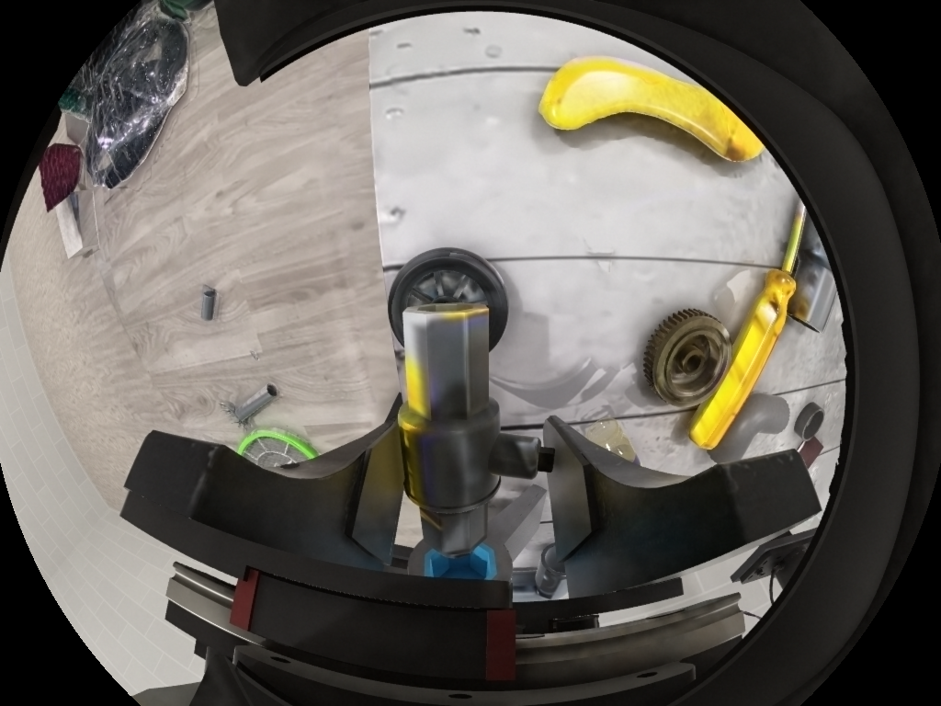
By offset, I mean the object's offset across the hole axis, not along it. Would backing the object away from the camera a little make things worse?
Yes
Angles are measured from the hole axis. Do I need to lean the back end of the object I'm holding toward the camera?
Yes.
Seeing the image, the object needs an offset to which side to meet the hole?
The right
